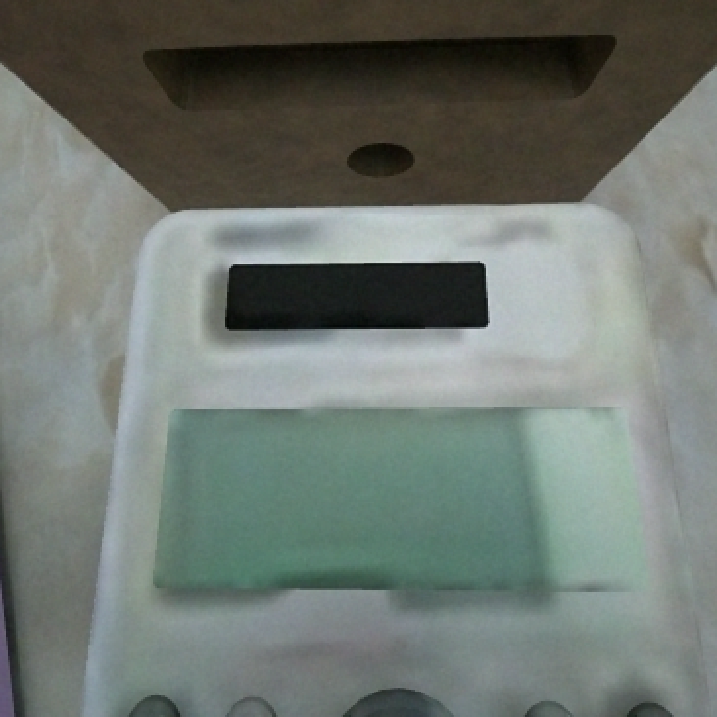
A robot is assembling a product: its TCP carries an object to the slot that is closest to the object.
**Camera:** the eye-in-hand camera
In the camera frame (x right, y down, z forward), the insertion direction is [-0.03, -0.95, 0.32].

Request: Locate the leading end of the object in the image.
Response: [385, 213]
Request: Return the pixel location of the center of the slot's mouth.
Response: [379, 76]
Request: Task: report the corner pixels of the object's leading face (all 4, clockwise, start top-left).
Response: [159, 205], [617, 198], [586, 220], [191, 226]
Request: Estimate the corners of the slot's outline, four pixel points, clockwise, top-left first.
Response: [134, 49], [625, 33], [582, 98], [178, 111]
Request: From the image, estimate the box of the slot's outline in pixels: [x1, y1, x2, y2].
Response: [134, 33, 625, 111]
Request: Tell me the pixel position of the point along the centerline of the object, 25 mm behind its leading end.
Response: [387, 365]
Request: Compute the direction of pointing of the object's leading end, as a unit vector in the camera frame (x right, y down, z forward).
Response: [-0.01, -0.97, 0.24]
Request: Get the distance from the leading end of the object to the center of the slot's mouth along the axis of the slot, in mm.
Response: 28.3
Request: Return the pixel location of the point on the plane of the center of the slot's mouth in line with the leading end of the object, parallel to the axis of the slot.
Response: [380, 76]
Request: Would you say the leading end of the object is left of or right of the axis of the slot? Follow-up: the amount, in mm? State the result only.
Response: 0.2 mm right
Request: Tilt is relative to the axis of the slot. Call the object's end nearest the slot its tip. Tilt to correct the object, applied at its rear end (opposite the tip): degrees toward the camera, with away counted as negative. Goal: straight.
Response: 5°
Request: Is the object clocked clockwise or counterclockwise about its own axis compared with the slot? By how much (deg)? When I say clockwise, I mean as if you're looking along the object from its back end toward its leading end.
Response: 1° counterclockwise
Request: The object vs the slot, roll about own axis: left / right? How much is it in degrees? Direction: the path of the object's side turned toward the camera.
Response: 1° left
